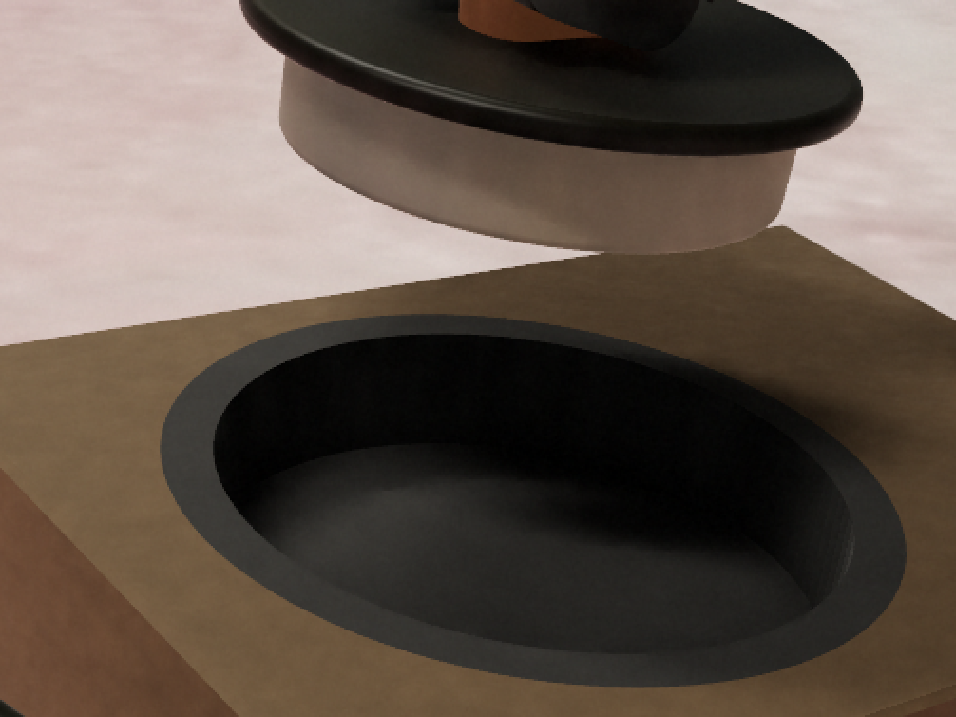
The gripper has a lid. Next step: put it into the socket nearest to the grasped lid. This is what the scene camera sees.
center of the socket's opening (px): [535, 473]
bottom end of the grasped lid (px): [530, 158]
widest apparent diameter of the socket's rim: 649 px
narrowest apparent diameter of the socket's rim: 301 px
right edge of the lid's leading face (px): [781, 205]
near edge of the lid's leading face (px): [512, 244]
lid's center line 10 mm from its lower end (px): [548, 59]
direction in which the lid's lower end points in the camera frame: [-0.16, 0.92, 0.35]
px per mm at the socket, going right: 10.8
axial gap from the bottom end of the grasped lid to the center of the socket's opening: 24.3 mm
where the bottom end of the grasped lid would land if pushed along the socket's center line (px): [492, 384]
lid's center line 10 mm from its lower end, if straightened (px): [546, 60]
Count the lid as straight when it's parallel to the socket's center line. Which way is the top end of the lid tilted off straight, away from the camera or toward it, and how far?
Away from the camera, 2 degrees
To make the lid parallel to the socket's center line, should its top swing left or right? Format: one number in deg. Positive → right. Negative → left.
-1
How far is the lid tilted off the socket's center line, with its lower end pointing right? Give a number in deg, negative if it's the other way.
-1
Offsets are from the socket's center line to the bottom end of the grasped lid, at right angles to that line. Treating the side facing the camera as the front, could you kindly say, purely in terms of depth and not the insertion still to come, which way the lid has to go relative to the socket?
Toward the front
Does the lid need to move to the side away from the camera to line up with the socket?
No
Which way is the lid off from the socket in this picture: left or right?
left
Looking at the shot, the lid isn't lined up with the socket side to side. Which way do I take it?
Right
